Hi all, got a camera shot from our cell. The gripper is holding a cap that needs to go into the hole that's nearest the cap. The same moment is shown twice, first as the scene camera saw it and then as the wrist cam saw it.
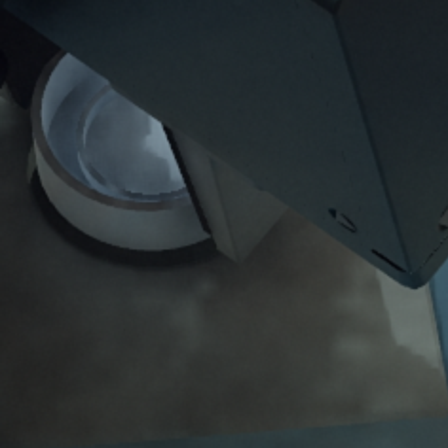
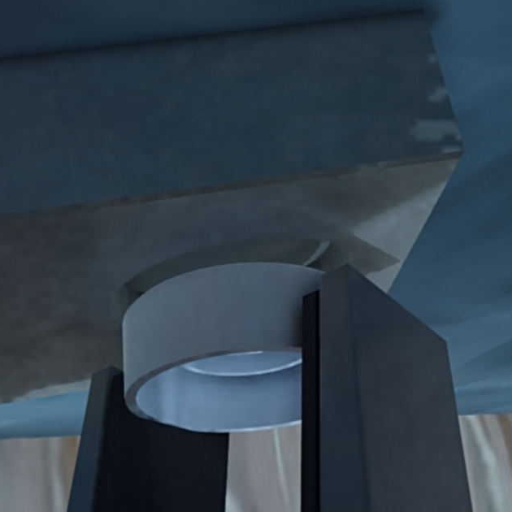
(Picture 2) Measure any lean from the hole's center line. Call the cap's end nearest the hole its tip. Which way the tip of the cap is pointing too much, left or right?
It points too much to the right.
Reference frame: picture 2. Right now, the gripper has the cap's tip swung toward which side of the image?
Right
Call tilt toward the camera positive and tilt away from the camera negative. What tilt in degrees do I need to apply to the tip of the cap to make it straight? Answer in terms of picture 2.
+5°
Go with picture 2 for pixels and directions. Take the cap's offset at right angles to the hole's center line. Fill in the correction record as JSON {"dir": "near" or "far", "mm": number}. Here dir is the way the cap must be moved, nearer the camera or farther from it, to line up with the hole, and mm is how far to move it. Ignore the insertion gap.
{"dir": "near", "mm": 1}
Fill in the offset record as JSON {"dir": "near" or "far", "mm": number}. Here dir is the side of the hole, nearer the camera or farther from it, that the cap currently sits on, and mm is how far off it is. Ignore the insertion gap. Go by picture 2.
{"dir": "far", "mm": 1}
